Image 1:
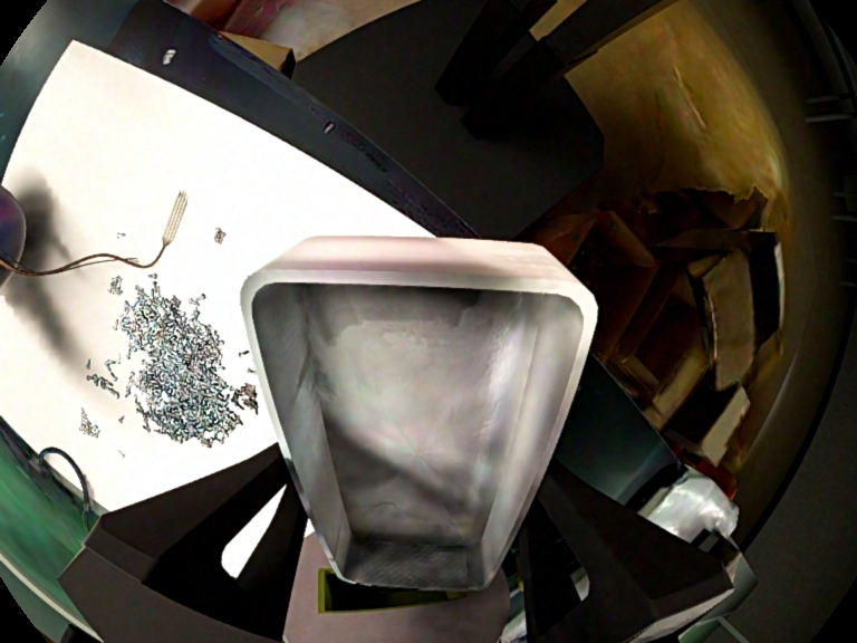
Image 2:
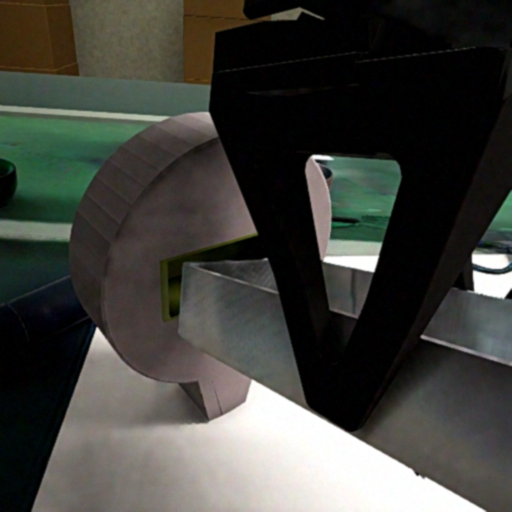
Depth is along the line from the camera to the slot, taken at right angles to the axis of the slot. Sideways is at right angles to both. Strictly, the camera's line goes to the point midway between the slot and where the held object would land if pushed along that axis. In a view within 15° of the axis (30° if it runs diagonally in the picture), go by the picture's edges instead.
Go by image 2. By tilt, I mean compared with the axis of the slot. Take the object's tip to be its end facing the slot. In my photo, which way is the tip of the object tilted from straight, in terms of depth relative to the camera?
Away from the camera

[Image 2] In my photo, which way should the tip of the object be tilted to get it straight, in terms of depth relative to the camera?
Toward the camera

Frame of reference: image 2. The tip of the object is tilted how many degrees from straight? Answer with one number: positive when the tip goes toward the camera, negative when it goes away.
-8.9°

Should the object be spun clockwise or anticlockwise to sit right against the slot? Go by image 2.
anticlockwise

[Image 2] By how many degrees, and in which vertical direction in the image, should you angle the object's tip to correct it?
12.6° up

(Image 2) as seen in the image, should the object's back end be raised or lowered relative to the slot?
it should be lowered.

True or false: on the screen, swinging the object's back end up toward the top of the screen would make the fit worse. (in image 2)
True

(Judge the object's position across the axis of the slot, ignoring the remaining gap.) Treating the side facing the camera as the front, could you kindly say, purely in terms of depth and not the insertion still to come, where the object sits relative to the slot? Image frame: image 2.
In front of it

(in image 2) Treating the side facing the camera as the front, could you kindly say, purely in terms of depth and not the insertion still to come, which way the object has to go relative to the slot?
Toward the back
